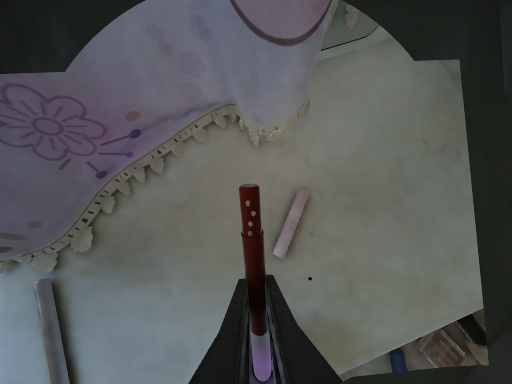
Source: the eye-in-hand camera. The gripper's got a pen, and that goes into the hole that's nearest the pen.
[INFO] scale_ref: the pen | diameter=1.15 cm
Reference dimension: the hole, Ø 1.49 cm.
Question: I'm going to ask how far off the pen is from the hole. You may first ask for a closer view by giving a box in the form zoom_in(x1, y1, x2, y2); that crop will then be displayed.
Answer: zoom_in(210, 284, 310, 384)
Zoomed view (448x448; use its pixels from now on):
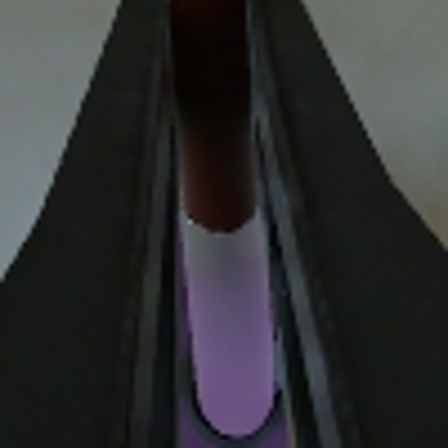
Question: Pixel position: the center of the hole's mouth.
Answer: [234, 372]
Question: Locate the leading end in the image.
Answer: [236, 387]
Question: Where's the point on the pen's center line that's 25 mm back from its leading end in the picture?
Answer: [227, 270]
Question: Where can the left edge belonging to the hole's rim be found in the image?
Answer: [186, 380]
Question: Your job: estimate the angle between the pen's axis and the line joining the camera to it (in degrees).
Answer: 27°
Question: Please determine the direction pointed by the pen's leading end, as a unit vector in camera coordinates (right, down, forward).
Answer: [0.06, 0.96, 0.28]
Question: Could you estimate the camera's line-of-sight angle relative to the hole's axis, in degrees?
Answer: 23°
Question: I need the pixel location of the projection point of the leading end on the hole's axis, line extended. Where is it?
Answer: [233, 360]
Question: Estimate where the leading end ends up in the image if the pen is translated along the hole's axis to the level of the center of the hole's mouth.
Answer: [237, 399]
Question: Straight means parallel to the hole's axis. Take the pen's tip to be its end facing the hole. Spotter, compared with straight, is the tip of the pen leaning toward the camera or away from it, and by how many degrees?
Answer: Toward the camera, 4°
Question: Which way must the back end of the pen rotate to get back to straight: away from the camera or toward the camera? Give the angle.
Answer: Toward the camera, 4°
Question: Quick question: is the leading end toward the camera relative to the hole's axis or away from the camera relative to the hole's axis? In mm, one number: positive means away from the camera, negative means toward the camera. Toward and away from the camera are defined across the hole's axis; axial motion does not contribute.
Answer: -3.1
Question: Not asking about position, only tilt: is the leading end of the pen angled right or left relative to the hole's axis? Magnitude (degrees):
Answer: Left, 1°
